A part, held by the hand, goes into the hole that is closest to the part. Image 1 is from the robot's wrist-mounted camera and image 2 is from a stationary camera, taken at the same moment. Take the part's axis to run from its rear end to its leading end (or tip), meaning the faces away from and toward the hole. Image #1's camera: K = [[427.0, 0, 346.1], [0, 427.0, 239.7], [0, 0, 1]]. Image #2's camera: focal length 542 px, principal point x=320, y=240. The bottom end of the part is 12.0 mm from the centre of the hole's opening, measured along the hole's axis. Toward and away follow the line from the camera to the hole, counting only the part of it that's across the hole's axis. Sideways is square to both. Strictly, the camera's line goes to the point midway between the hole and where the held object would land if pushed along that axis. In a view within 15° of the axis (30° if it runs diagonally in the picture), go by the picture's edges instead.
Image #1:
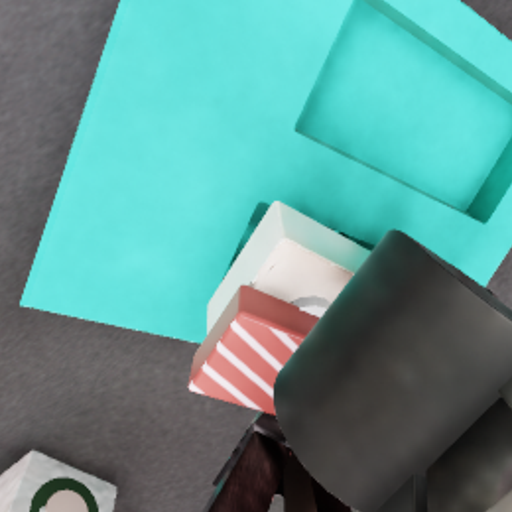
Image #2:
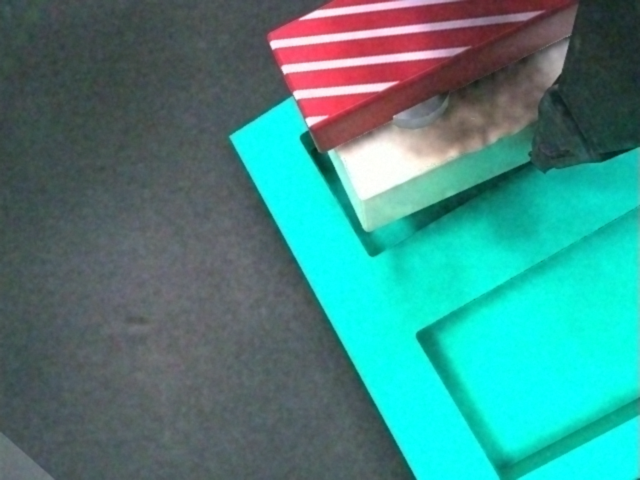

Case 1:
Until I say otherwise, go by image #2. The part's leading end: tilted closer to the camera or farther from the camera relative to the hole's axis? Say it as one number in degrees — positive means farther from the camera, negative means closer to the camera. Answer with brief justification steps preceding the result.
If it were straight, the part would be seen about 23° from end-on
It's seen about 30° from end-on
Its rear end leans 30 - 23 = 7° farther from the camera, so its leading end points closer to the camera
Final answer: -7
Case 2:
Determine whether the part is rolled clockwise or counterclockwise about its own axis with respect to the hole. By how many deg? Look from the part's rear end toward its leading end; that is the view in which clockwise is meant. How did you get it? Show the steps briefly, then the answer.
Across its leading end, its midline runs from x=337, y=169 to x=629, y=34
Matched to the hole, that would run from x=343, y=182 to x=619, y=23
So it's rolled about 6° clockwise
Final answer: Clockwise, 6 degrees
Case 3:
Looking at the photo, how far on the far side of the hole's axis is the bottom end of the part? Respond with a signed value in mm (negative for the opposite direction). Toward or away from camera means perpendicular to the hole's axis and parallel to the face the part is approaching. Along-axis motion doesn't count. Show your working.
Image #2: leading end at x=480, y=103, hole at x=459, y=118
Image #1: leading end at x=349, y=302, hole at x=340, y=293
Let g be the gap along the axis, d the offset away from image #2's camera, and s the offset to the right in image #2
s ≈ 4.3 mm
In image #2 it looks 3.6 mm out along the axis: 0.36 g + 0.93 d - 0.04 s = 3.6
In image #1 it looks 3.7 mm out along the axis: 0.6 g - 0.02 d - 0.8 s = 3.7
Solving: g = 11.9 mm, d = -0.5 mm
Final answer: -0.5
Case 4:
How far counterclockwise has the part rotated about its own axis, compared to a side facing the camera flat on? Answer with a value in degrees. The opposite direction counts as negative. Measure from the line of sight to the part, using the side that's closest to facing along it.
34
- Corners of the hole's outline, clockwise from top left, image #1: x=259, y=200, x=453, y=276, x=399, y=360, x=206, y=313
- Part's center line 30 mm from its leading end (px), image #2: x=494, y=13
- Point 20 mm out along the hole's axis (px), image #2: x=462, y=83
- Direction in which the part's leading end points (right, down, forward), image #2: [0.20, 0.28, 0.94]
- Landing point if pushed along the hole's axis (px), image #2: x=476, y=123
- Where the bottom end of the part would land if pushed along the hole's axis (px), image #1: x=337, y=282
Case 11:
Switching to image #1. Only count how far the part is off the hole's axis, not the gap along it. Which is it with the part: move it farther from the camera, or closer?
Move it farther from the camera, 4.3 mm.
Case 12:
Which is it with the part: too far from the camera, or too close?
Too close to the camera, 4.3 mm.
